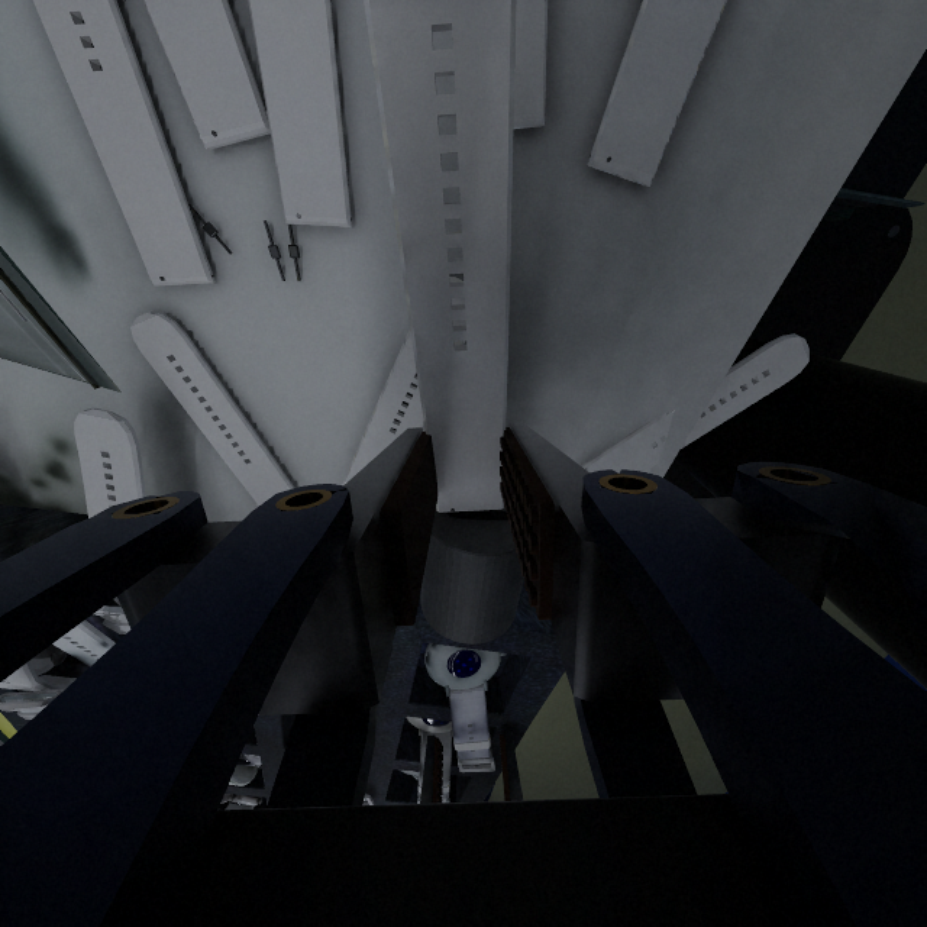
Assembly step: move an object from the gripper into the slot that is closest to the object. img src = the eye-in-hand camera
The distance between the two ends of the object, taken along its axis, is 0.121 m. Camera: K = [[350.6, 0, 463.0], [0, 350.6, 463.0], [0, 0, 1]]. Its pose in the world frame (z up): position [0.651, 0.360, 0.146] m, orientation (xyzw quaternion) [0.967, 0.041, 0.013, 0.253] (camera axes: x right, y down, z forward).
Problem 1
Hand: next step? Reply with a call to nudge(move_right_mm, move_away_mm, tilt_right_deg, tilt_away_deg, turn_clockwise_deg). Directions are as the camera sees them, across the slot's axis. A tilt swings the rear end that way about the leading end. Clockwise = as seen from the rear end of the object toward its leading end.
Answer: nudge(3.6, 1.3, 7, 12, 0)
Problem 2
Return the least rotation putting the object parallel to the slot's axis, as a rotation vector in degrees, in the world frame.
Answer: [-11, 0, -8]
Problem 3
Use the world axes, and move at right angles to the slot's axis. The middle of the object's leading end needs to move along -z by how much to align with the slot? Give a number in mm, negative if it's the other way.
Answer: 0.9
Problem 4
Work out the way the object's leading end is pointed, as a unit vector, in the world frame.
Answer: [0.14, -0.97, -0.19]
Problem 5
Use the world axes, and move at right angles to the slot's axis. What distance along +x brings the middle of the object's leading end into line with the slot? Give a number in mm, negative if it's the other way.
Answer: 3.7
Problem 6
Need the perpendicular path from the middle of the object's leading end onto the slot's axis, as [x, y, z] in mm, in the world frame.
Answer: [3.7, 0.0, -0.9]
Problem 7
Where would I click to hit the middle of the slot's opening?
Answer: (480, 514)
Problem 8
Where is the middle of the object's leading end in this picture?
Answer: (470, 508)
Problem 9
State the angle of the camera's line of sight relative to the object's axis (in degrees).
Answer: 42
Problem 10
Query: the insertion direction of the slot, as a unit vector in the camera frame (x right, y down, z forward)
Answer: [-0.09, 0.87, 0.49]
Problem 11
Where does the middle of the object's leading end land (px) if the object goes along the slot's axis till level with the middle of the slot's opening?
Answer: (469, 515)
